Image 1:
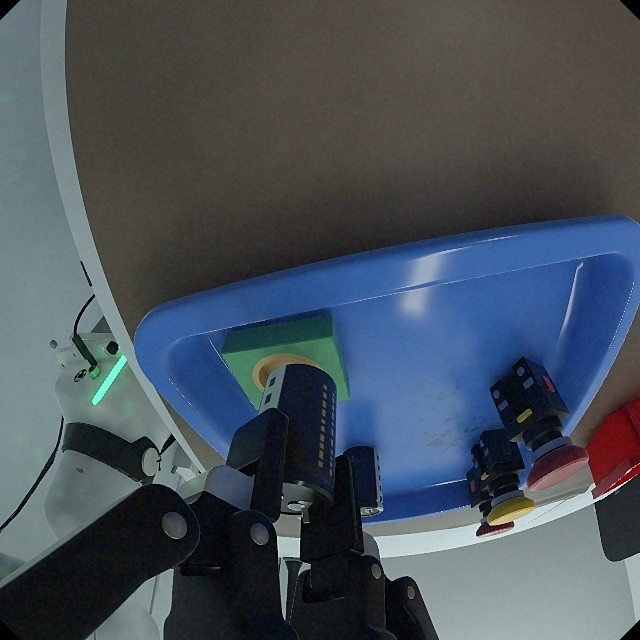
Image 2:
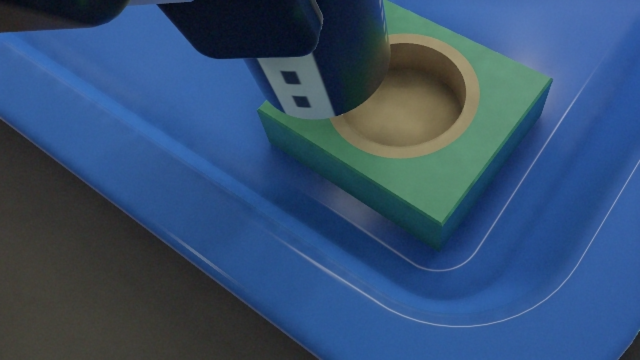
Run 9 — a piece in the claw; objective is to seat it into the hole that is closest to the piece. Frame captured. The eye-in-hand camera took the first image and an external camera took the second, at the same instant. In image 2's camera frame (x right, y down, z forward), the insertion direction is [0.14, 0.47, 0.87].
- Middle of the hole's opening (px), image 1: (289, 379)
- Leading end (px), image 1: (301, 388)
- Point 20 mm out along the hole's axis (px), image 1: (285, 412)
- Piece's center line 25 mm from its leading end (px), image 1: (294, 436)
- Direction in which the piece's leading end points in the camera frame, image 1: [0.06, -0.53, 0.85]
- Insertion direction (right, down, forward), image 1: [0.02, -0.62, 0.78]
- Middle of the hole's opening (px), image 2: (400, 92)
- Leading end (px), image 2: (322, 60)
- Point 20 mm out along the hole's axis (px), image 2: (399, 37)
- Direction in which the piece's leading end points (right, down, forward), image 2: [0.20, 0.38, 0.90]
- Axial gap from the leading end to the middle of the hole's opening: 18 mm
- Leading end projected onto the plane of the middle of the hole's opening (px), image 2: (332, 107)
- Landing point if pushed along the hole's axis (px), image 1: (303, 359)
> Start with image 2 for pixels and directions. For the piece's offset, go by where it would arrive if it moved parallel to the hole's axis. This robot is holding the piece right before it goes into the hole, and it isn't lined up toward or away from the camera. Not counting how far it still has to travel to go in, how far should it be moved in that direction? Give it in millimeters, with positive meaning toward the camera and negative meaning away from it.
-2 mm
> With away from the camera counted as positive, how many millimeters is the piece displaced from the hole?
-2 mm
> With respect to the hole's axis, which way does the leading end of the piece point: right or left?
Right
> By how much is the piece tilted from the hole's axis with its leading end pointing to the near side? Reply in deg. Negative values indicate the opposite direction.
-5
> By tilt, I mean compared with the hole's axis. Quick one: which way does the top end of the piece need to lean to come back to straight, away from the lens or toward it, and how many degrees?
Away from the lens, 5°
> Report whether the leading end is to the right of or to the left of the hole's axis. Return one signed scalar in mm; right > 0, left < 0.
-17
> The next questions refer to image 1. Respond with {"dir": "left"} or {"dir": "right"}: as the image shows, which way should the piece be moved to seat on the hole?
{"dir": "left"}
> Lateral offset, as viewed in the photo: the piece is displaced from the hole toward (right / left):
Right
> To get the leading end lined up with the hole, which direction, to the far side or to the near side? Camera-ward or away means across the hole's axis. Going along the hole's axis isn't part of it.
Far side
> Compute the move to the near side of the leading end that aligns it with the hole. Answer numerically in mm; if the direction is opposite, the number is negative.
-16
